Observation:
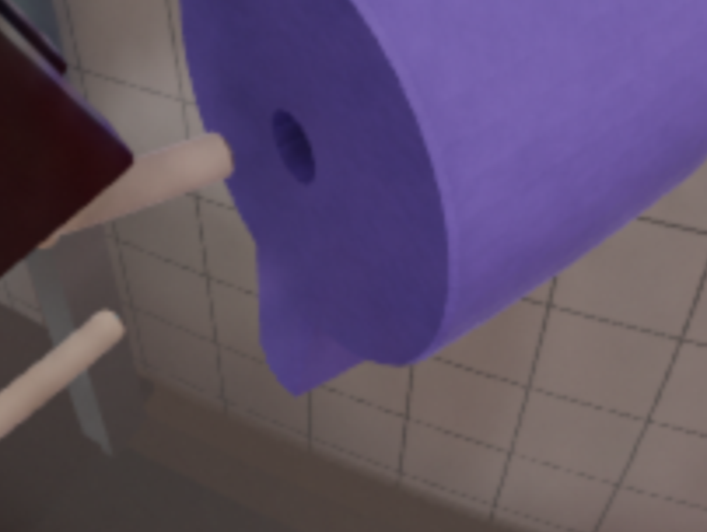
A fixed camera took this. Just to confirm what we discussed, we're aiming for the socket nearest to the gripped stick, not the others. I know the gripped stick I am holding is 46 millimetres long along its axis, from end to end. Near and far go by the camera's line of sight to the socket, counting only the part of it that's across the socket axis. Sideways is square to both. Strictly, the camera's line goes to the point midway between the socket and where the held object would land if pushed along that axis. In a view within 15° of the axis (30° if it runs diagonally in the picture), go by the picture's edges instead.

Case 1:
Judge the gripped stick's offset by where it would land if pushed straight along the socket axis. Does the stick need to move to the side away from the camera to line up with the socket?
No
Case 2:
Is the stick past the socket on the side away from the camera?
Yes
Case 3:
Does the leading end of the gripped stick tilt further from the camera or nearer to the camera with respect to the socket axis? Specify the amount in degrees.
further, 3°
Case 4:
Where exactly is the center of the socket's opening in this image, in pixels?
(292, 146)
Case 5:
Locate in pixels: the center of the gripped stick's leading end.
(225, 153)
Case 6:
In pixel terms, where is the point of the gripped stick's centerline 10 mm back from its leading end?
(116, 190)
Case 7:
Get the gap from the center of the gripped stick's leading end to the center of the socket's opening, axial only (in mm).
5 mm
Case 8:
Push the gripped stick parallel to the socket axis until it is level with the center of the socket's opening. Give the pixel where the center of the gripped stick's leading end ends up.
(276, 130)
